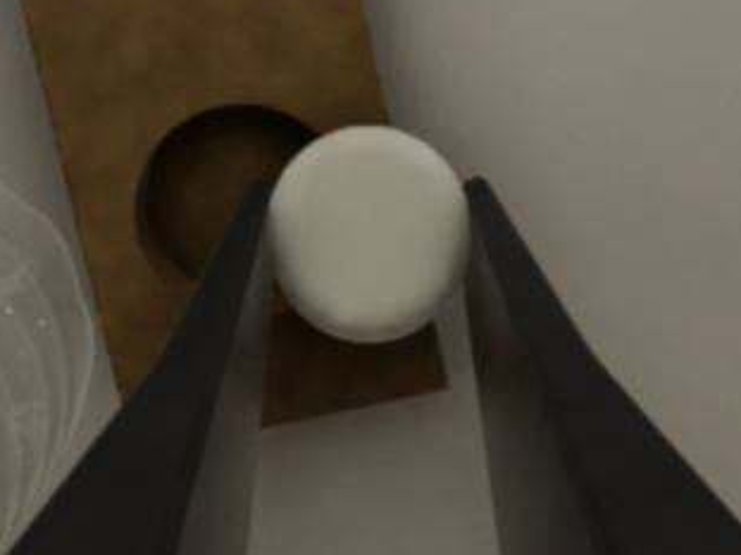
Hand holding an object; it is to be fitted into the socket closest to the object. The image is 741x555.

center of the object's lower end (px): (367, 235)
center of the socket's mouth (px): (243, 212)
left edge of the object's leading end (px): (271, 221)
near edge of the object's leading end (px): (382, 139)
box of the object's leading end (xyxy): [269, 138, 465, 342]
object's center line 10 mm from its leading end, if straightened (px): (369, 263)
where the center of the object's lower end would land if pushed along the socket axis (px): (366, 215)

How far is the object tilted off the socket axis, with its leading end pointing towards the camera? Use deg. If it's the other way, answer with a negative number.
-27

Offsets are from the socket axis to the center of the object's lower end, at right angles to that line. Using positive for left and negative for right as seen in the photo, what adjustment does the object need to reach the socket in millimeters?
+19.1 mm

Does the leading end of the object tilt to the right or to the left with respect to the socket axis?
right

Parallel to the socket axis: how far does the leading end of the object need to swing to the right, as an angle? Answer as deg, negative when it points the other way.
-4
